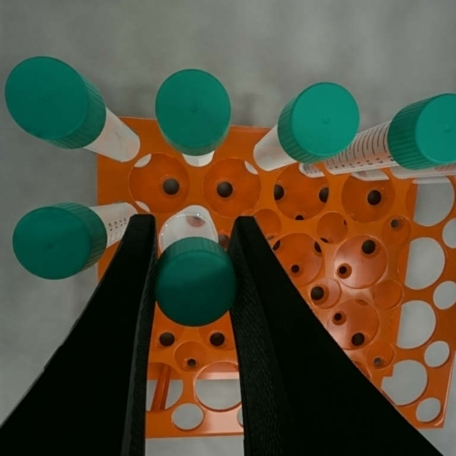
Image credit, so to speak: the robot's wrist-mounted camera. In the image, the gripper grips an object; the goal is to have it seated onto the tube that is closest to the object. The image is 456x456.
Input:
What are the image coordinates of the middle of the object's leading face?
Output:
[194, 273]
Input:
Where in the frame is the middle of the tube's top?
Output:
[188, 240]
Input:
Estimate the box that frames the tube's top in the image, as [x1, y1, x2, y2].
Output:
[158, 211, 217, 269]
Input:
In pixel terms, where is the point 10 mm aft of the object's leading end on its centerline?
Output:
[196, 288]
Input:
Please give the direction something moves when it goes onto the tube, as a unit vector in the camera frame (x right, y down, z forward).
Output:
[-0.09, -0.12, 0.99]
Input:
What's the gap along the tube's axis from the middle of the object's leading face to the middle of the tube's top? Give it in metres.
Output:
Can't tell exactly from nearly end-on: probably 0.0000 to 0.0080 m. A side view would help.
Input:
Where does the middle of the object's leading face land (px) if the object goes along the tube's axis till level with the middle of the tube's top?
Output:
[194, 271]
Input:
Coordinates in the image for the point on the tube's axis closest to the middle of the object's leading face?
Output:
[188, 241]
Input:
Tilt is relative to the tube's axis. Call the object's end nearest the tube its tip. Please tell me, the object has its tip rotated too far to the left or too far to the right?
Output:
Too far to the left.
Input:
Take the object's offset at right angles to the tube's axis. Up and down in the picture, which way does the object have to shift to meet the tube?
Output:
Up
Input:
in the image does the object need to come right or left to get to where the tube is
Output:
left
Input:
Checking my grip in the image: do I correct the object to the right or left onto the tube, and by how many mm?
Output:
Left, 1.5 mm
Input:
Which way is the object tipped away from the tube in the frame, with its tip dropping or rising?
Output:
rising
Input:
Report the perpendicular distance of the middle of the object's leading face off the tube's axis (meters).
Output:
0.0091 m
